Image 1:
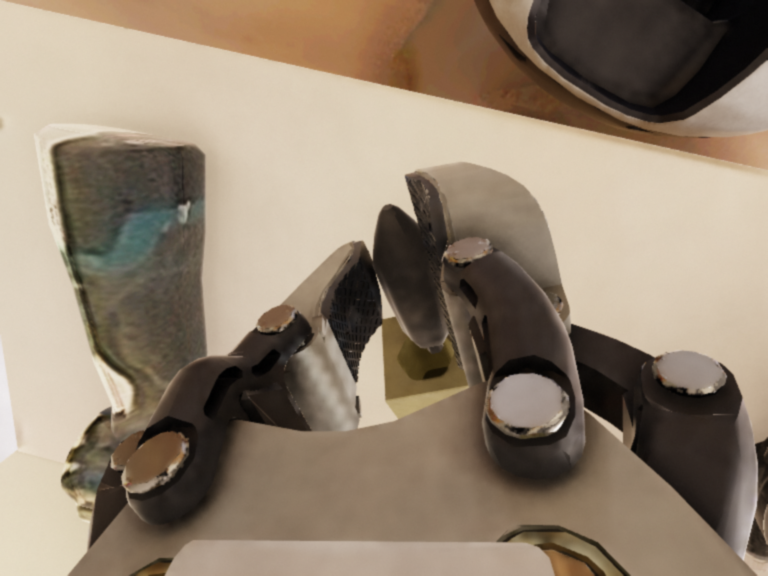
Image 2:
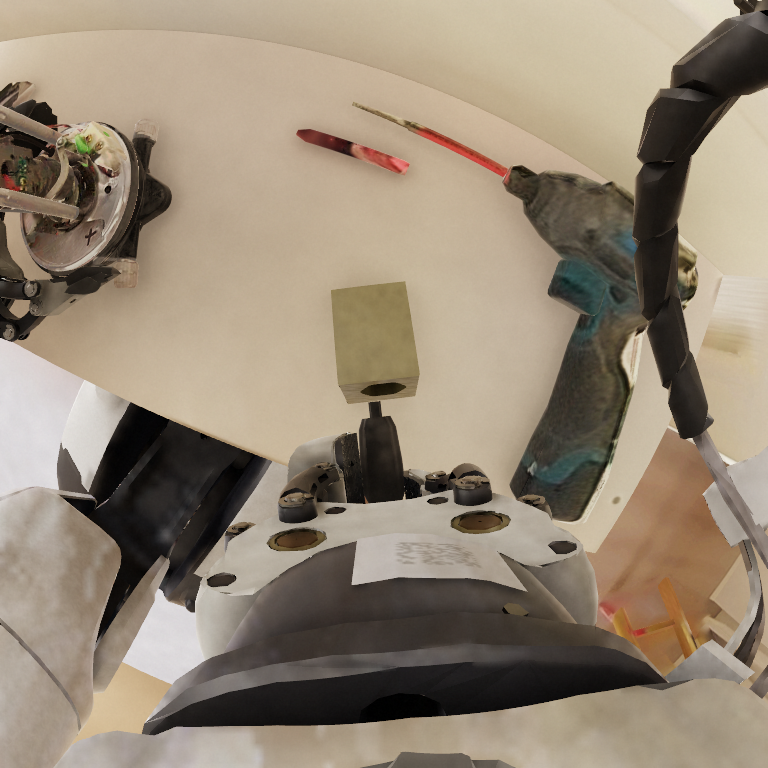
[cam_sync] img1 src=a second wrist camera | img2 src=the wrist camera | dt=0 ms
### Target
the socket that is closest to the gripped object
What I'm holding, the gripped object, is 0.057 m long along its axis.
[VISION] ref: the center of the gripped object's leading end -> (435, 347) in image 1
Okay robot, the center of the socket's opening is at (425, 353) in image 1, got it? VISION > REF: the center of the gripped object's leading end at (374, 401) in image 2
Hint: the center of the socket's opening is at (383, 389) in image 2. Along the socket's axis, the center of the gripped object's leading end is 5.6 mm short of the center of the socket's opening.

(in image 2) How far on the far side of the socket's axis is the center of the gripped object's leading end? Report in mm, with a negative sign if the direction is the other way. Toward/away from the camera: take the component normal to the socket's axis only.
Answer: -1.6

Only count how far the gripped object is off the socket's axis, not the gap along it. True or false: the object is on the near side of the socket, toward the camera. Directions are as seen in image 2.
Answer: True

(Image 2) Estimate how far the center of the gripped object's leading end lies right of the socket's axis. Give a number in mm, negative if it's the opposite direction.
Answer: -4.7

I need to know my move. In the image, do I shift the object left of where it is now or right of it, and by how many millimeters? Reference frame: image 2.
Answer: Right of it, 4.7 mm
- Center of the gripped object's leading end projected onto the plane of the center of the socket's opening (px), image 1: (438, 355)
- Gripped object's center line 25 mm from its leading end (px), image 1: (417, 294)
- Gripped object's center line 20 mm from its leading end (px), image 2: (379, 446)
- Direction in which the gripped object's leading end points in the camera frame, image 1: [0.30, 0.74, 0.60]
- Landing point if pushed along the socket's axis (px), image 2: (372, 389)

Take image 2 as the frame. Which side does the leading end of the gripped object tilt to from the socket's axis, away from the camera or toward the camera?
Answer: Toward

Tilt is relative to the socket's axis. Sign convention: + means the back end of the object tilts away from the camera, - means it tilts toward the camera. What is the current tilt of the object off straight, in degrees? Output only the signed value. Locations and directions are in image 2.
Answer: +12
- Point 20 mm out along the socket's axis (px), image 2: (388, 432)
